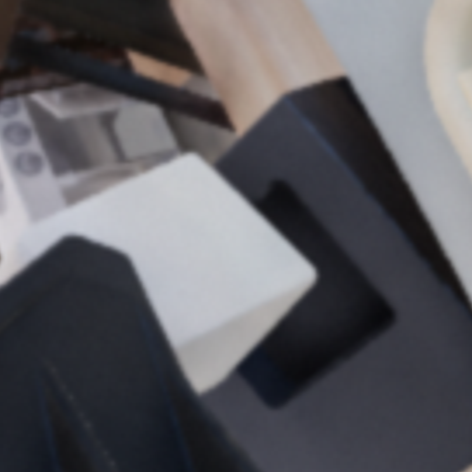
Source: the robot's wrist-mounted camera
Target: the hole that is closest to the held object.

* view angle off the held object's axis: 31°
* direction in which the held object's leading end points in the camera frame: [0.50, -0.14, 0.86]
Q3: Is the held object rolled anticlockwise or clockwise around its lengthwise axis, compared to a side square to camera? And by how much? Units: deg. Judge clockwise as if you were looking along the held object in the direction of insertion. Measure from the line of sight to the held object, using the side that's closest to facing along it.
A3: anticlockwise, 19°
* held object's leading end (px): (205, 271)
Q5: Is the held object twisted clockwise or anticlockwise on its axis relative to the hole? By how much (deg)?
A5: anticlockwise, 7°
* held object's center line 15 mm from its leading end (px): (169, 289)
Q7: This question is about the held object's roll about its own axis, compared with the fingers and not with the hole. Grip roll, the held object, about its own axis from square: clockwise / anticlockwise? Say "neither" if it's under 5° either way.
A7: anticlockwise
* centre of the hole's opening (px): (276, 299)
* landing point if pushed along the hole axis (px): (243, 246)
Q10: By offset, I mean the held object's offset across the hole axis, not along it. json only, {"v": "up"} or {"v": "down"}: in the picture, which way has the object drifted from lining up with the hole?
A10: {"v": "up"}
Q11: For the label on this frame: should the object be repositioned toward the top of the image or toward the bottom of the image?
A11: Bottom
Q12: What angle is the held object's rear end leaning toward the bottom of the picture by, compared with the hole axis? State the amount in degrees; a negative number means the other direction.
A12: -3
